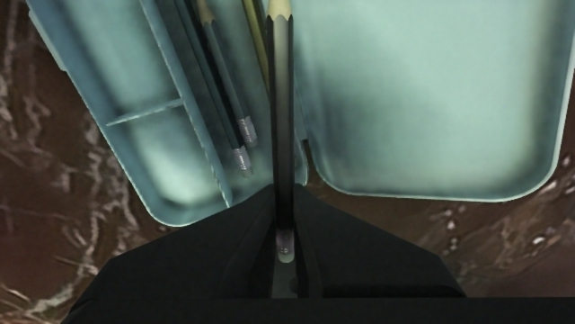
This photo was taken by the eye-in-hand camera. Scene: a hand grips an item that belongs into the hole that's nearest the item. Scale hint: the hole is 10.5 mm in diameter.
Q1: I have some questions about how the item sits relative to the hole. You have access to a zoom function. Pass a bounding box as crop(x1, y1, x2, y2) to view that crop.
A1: crop(230, 164, 390, 324)
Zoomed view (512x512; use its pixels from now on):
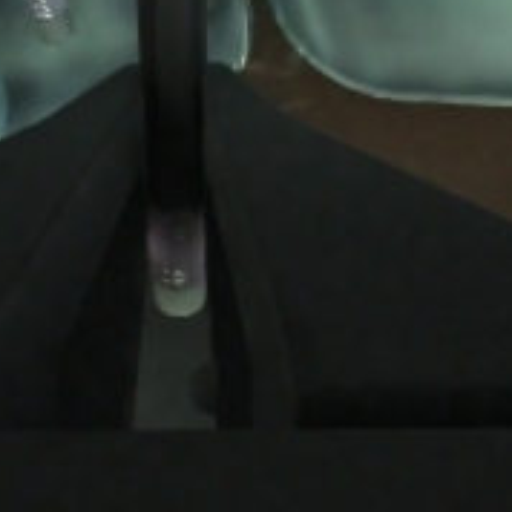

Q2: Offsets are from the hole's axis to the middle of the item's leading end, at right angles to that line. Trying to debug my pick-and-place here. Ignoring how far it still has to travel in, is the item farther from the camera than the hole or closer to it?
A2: Closer

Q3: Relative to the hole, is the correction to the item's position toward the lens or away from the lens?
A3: Away from the lens

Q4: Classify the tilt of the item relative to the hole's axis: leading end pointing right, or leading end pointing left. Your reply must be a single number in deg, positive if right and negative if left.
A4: -11

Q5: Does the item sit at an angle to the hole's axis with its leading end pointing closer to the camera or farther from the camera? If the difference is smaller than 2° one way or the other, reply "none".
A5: farther

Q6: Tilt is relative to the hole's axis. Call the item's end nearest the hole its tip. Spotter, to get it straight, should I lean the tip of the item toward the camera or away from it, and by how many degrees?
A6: Toward the camera, 3°

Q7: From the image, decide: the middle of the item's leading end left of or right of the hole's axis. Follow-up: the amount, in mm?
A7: left, 2 mm
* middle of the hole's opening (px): (222, 384)
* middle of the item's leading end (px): (180, 300)
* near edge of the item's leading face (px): (185, 319)
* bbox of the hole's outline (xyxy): [187, 355, 257, 415]
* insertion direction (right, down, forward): [0.22, 0.88, 0.43]
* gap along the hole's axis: 20 mm
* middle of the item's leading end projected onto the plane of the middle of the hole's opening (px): (211, 400)
